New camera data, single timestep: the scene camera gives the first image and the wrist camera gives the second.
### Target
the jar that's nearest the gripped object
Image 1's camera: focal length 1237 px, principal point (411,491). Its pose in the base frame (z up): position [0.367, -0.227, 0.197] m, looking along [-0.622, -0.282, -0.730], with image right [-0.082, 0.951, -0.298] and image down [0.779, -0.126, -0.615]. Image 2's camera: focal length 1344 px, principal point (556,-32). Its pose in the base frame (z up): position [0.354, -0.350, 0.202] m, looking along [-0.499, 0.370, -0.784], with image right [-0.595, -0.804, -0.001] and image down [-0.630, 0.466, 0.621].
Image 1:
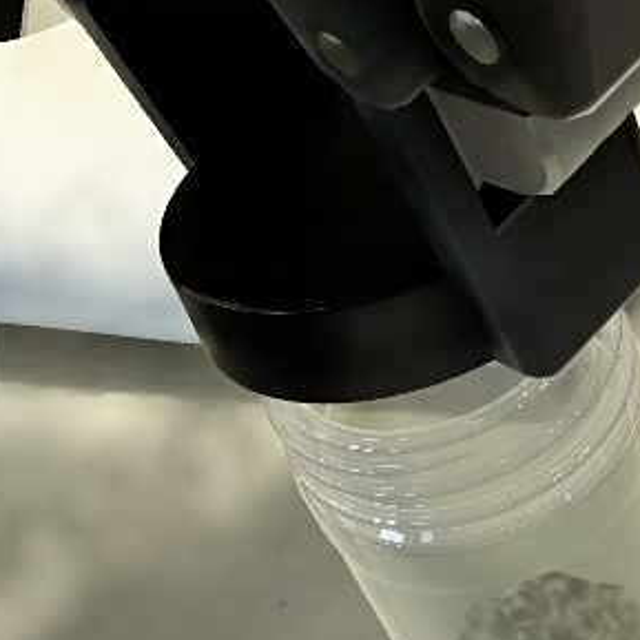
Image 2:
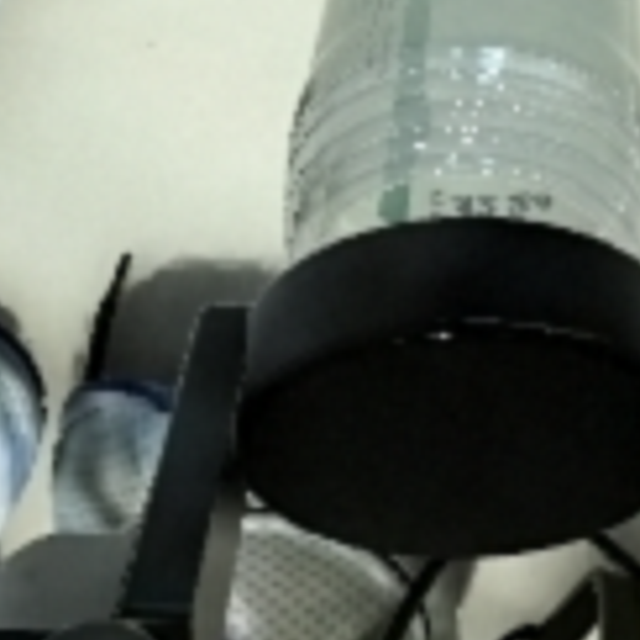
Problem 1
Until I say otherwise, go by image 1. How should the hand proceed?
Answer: Tilt the gripped object's rear end 5° toward the viewer, pivoting on its leading end. Then push it straight on.
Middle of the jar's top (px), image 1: (424,311)
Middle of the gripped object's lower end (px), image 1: (401,258)
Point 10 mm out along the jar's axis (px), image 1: (399,248)
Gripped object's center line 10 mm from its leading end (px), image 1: (374,185)
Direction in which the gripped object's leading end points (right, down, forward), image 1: [0.29, 0.68, 0.67]
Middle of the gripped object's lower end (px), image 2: (466,349)
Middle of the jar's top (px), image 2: (468,289)
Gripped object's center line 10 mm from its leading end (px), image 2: (467,432)
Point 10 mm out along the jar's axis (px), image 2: (463,361)
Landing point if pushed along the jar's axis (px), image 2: (470,288)
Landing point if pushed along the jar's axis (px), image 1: (422,311)
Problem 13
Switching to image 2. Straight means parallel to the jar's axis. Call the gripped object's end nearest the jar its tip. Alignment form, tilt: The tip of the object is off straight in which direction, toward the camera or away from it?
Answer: The tip is off straight by 4° toward the camera.
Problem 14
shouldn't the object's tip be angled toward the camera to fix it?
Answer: no
